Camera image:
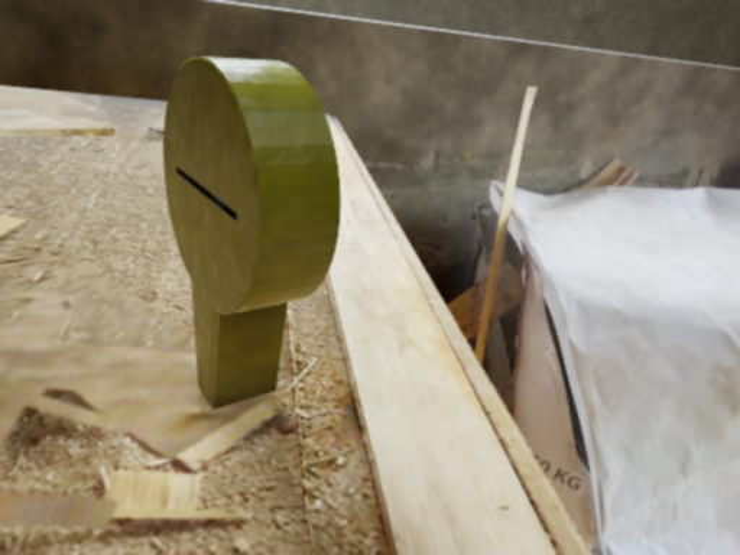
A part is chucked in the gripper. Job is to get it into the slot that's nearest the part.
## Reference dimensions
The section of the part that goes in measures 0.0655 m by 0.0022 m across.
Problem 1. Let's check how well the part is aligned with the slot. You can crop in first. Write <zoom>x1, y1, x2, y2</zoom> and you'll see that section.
<zoom>0, 0, 440, 440</zoom>
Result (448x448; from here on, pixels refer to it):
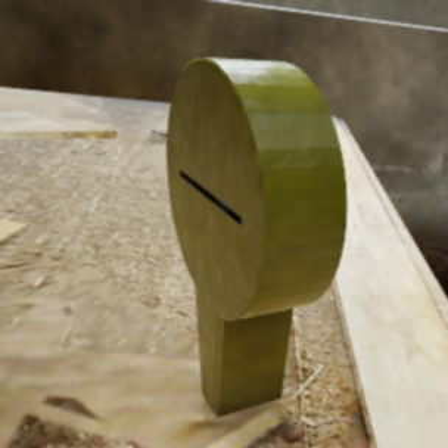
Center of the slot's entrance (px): (207, 194)
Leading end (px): (109, 116)
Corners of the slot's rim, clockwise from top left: (179, 169), (241, 217), (241, 225), (180, 175)
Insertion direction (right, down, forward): [0.81, -0.16, 0.57]
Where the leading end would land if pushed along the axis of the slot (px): (213, 116)
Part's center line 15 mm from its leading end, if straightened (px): (60, 116)
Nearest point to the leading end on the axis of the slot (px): (111, 202)
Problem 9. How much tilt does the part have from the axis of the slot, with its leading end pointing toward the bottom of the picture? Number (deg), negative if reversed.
2
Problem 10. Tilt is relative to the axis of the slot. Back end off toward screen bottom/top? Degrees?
Toward screen top, 2°
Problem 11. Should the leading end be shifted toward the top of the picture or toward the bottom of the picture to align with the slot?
Down
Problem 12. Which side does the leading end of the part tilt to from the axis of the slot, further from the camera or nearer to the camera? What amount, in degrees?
8 degrees nearer
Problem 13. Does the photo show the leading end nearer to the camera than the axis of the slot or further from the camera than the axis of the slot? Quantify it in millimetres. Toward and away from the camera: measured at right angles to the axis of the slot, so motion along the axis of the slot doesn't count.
14.3 mm nearer
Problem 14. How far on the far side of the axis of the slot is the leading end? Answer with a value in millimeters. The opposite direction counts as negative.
-14.3
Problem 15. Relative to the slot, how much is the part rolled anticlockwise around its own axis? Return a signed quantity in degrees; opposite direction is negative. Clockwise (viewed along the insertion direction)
1
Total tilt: 8 degrees
